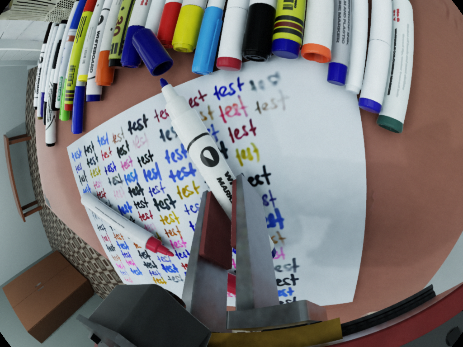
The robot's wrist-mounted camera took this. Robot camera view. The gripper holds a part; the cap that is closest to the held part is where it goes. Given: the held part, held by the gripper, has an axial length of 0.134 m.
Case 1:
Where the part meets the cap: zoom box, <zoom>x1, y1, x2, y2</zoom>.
<zoom>90, 20, 190, 120</zoom>
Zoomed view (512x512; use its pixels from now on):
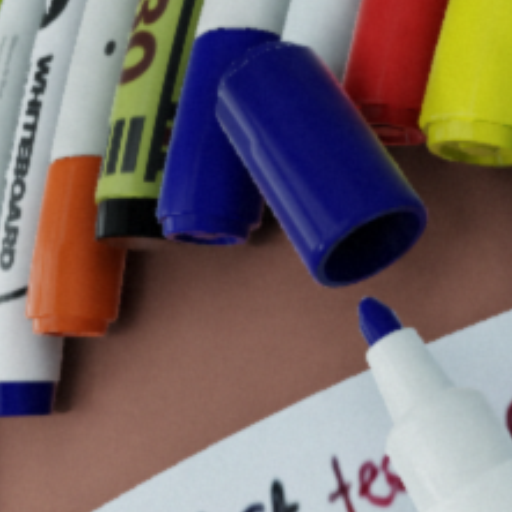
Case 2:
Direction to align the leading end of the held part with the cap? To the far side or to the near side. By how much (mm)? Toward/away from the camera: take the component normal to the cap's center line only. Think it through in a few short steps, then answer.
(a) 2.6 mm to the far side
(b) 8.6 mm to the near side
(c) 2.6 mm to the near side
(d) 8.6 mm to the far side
Leading end at (363, 296), cap at (372, 247)
Gap along the axis ≈ 9.3 mm
Pushed straight in, it lands at (327, 239)
Its miss has a component of 31.2 px to the near side
Scale that way ≈ 3.61 px/mm
Offset = 31.2 / 3.61 = 8.6 mm
Answer: d
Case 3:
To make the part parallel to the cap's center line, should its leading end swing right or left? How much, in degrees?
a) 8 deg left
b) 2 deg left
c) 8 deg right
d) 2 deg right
b
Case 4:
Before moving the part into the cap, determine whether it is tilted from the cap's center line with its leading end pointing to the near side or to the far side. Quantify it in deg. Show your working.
If it were straight, the part would be seen about 66° from end-on
It's seen about 68° from end-on
Its back end leans 68 - 66 = 2° to the far side, so its leading end points to the near side
Answer: Near side, 2 deg
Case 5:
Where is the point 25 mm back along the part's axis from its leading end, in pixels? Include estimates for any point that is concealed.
(466, 476)
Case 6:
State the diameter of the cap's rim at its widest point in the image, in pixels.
111 px
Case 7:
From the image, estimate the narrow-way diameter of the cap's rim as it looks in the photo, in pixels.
46 px
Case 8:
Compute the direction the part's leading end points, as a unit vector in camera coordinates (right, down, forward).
[-0.49, -0.84, -0.23]
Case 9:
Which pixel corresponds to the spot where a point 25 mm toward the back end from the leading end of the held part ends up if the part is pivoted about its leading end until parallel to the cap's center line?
(474, 469)
